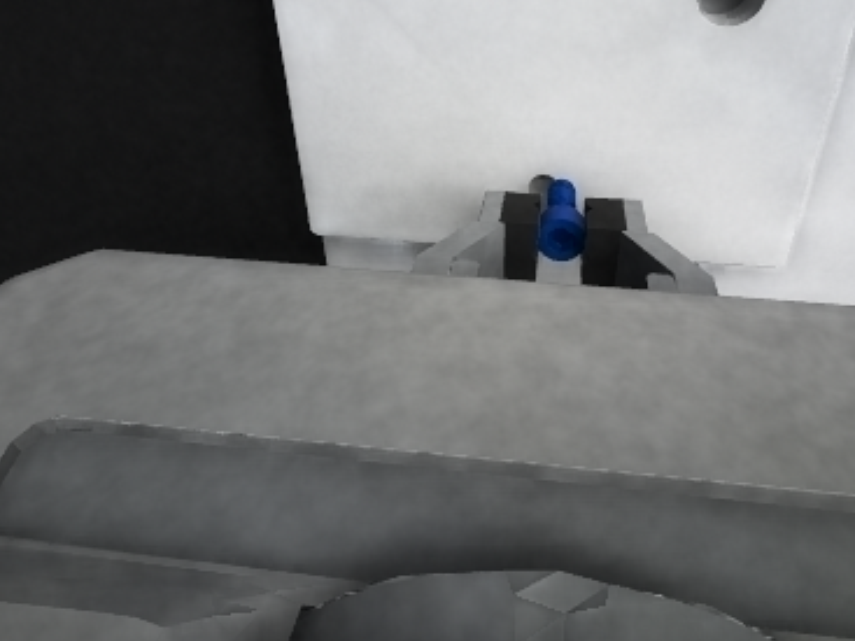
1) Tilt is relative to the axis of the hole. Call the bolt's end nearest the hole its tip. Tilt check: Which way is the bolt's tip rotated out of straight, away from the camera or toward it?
The tip is rotated 3° away from the camera.
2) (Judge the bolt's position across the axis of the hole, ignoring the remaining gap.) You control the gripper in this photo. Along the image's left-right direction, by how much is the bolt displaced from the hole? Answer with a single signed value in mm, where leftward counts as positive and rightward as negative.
-5.5 mm
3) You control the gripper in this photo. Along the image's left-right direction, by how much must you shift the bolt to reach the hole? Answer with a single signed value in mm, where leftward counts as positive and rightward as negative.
+5.5 mm
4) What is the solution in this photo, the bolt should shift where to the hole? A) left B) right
A
